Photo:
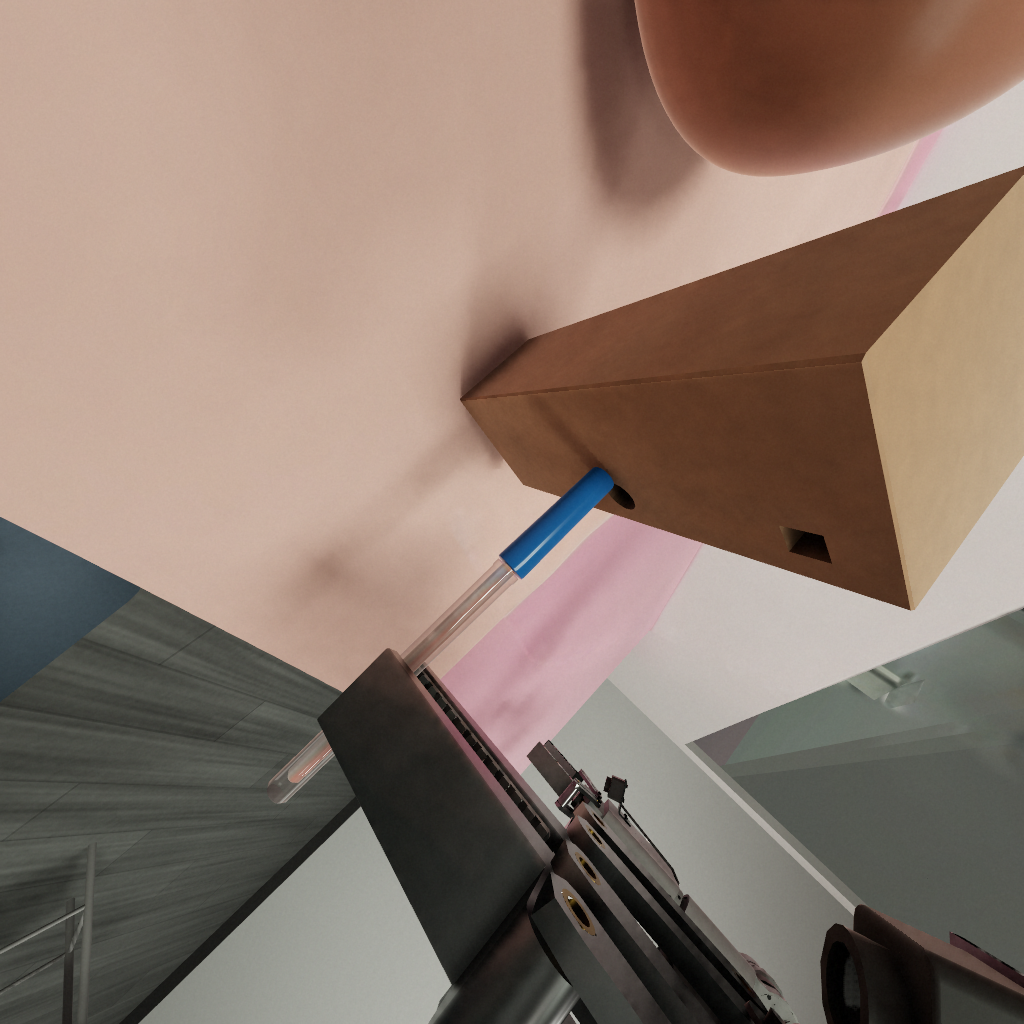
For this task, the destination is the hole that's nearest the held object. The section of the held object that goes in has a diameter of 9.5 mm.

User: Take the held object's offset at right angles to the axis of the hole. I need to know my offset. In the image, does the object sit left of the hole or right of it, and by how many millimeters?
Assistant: Left of it, 8 mm
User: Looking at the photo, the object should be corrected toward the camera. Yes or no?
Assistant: No
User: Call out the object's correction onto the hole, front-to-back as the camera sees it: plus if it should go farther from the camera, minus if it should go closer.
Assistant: +3 mm
